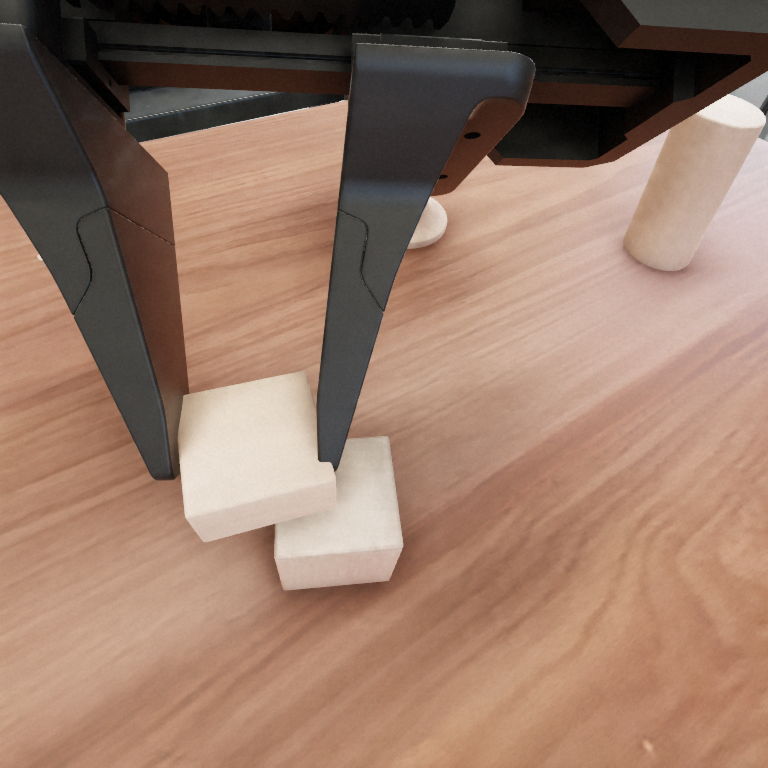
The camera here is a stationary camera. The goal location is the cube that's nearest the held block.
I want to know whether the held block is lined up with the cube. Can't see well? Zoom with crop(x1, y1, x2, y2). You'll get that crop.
crop(40, 240, 490, 690)
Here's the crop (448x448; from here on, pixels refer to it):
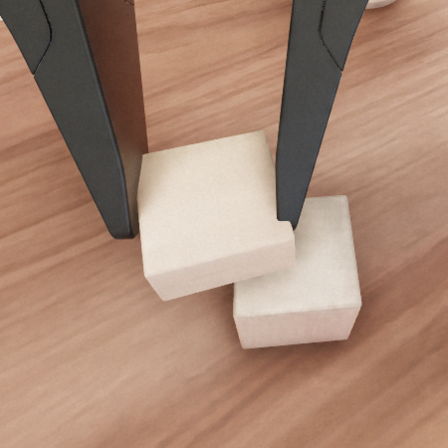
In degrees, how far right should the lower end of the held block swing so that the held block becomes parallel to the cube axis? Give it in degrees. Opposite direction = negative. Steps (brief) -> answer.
Lower end at [220, 226]
10 mm back along its center line: [214, 206]
If it were straight, that would be at [214, 206]
The difference has a component of 0.2 px left
At about 4.77 px/mm, that's 0.2 / 4.77 = 0.0 mm
Its top leans asin(0.0 / 10) = 0° that way
Final answer: 0
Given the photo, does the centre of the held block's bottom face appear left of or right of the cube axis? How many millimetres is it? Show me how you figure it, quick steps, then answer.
Lower end at [220, 226], cube at [295, 249]
Gap along the axis ≈ 3.8 mm
Pushed straight on, it lands at [221, 234]
Its miss has a component of 70.7 px left
Scale that way ≈ 4.27 px/mm
Offset = 70.7 / 4.27 = 16.6 mm
Final answer: 16.6 mm left
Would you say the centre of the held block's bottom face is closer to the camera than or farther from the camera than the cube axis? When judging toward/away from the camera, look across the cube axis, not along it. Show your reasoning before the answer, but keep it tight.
Lower end at [220, 226], cube at [295, 249]
Gap along the axis ≈ 3.8 mm
Pushed straight on, it lands at [221, 234]
Its miss has a component of 27.9 px farther from the camera
Scale that way ≈ 3.85 px/mm
Offset = 27.9 / 3.85 = 7.2 mm
Final answer: farther
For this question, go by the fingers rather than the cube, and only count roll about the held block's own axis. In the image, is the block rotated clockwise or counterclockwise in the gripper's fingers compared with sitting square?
counterclockwise
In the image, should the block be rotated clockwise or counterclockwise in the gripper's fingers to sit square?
clockwise
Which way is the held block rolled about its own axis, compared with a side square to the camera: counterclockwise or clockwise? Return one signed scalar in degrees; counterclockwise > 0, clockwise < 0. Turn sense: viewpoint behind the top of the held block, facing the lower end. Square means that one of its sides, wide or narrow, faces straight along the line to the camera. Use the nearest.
-4
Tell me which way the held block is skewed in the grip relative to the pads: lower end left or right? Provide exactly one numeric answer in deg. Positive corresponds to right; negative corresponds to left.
0
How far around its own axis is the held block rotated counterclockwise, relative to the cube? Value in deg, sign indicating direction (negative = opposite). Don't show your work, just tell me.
12
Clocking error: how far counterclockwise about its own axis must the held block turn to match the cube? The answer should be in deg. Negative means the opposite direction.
-12
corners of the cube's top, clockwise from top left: [235, 199], [347, 193], [362, 306], [232, 317]
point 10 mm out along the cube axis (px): [295, 231]
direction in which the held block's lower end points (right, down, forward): [-0.08, 0.58, 0.81]
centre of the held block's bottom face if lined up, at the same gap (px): [295, 243]
